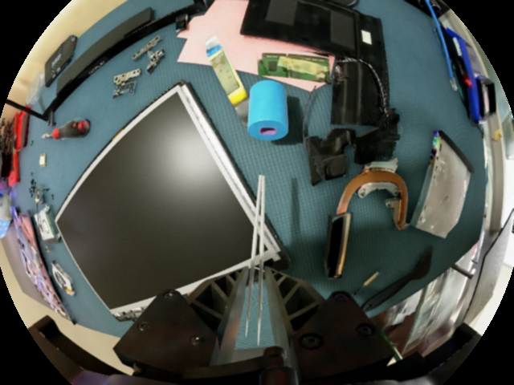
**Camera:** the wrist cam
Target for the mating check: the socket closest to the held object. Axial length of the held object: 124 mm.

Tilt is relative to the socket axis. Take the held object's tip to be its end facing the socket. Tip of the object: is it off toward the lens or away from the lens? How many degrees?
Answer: Toward the lens, 7°
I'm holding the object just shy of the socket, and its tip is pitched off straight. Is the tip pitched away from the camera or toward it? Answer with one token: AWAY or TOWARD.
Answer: TOWARD
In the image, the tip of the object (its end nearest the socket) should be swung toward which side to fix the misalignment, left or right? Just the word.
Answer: left
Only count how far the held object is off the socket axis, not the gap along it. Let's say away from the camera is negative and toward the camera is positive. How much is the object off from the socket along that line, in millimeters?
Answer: +3.5 mm
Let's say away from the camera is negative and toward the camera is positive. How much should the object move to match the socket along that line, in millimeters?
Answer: -3.5 mm
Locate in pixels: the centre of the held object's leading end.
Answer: (262, 175)
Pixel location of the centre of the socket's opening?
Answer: (268, 131)
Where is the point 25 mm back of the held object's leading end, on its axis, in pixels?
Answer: (259, 216)
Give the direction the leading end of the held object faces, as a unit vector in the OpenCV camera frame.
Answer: [0.05, -1.00, 0.08]
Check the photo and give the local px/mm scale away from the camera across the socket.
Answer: 0.7
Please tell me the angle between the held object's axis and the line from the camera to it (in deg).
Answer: 80
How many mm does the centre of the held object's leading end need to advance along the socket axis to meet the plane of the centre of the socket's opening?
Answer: 33.8 mm
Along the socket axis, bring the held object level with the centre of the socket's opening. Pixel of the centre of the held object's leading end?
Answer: (262, 128)
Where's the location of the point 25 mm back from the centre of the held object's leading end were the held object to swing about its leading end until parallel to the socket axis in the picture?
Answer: (261, 216)
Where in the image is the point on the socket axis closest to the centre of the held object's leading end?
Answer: (267, 177)
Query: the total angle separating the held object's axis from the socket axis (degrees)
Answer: 8
